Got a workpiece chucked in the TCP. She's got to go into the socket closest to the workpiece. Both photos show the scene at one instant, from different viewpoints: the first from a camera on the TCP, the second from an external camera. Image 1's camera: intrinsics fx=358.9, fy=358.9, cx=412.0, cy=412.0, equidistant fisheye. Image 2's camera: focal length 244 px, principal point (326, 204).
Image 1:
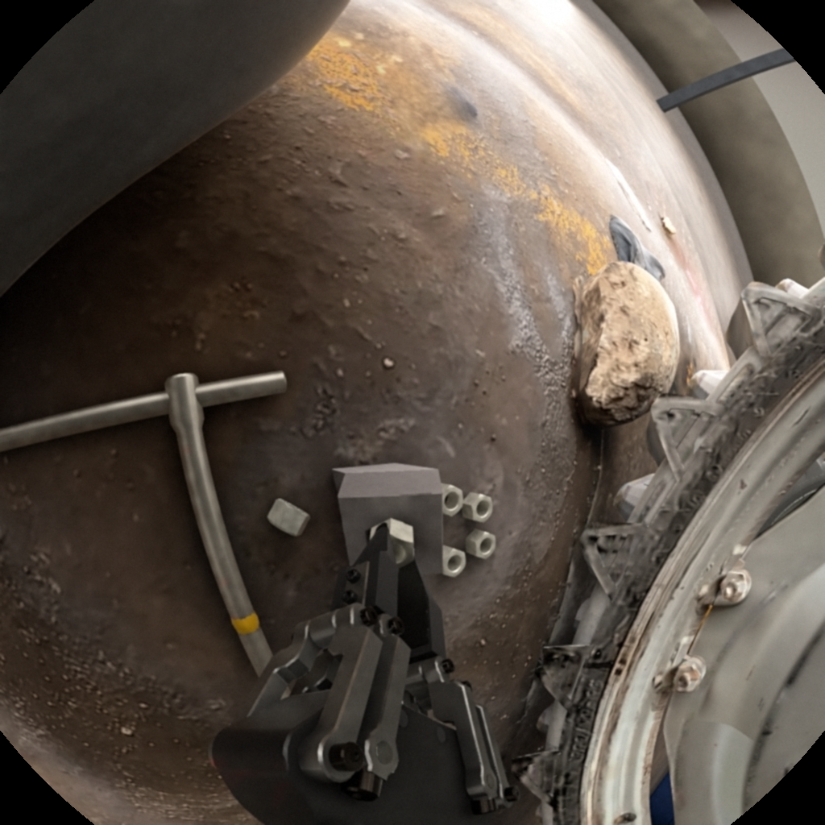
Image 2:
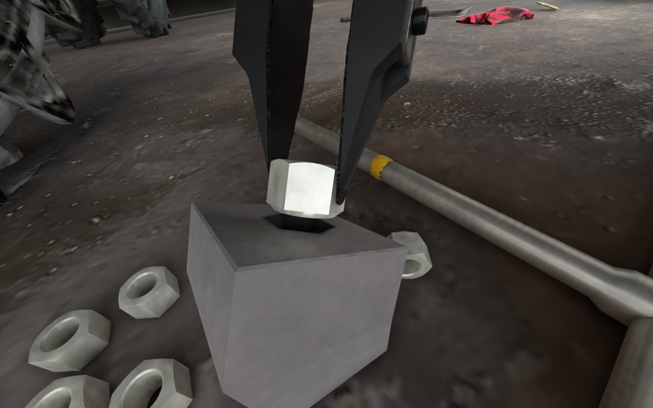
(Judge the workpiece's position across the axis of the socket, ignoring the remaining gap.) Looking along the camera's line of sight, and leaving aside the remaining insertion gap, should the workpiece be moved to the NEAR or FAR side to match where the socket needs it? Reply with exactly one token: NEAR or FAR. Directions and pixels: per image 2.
FAR
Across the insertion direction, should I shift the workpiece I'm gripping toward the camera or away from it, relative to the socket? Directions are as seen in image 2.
I should shift it away from the camera.
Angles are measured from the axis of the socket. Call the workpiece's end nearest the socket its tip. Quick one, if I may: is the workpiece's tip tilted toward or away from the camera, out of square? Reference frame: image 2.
Toward
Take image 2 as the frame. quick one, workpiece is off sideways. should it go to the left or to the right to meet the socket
to the left
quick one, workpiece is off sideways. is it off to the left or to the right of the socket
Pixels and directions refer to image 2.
to the right
